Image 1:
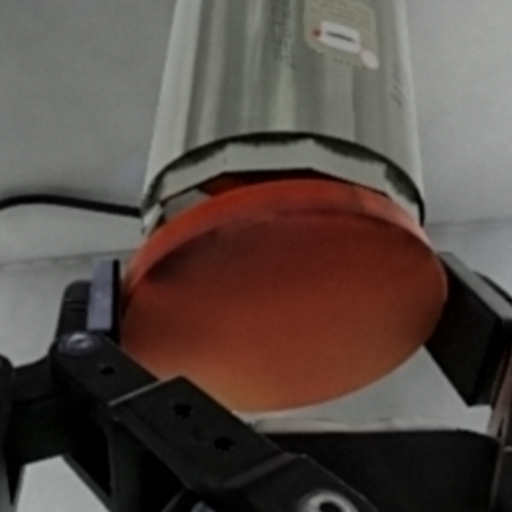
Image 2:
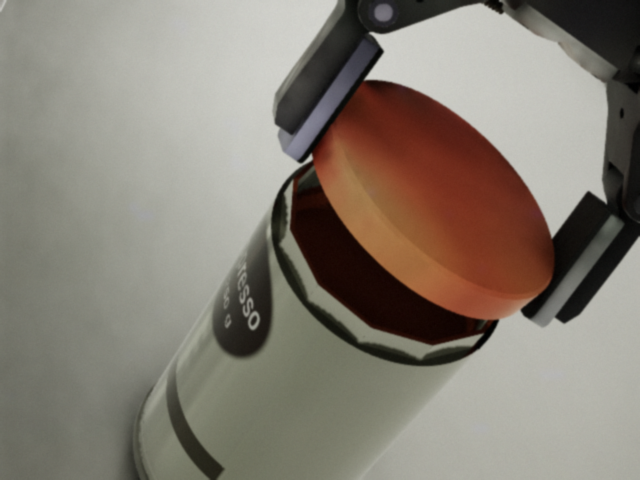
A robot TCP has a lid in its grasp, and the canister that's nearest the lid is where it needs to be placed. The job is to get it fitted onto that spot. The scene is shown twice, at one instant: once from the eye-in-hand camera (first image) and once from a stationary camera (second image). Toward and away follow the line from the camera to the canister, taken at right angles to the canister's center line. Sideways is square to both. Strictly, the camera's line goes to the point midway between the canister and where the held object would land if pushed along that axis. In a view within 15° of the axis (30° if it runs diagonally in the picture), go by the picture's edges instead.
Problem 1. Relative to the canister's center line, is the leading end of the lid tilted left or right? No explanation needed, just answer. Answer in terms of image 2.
Left
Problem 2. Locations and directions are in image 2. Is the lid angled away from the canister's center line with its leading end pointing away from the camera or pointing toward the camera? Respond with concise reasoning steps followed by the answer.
Leading end at (424, 207)
10 mm back along its center line: (447, 184)
If it were straight, that would be at (440, 186)
The difference has a component of 6.3 px away from the camera
At about 2.5 px/mm, that's 6.3 / 2.5 = 2.5 mm
Its rear end leans asin(2.5 / 10) = 14° that way, so its leading end points toward the camera
Final answer: Toward
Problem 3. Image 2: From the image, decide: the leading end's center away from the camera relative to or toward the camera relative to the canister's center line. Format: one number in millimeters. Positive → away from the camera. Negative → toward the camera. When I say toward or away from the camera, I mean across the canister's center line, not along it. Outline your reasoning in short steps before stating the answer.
Image 2: leading end at (424, 207), canister at (403, 237)
Image 1: leading end at (271, 299), canister at (274, 254)
Let g be the gap along the axis, d the offset away from image 2's camera, and s the offset to the right in image 2
s ≈ -0.5 mm
In image 2 it looks 9.9 mm out along the axis: 0.71 g + 0.7 d = 9.9
In image 1 it looks 11.1 mm out along the axis: 0.84 g - 0.49 d + 0.21 s = 11.1
Solving: g = 13.6 mm, d = 0.4 mm
Final answer: 0.4
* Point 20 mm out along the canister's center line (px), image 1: (271, 323)
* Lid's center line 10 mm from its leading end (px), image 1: (278, 331)
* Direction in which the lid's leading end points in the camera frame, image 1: [-0.03, -0.75, 0.66]
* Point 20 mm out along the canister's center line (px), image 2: (435, 195)
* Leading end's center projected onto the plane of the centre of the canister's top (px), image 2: (402, 236)
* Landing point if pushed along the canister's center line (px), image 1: (273, 253)
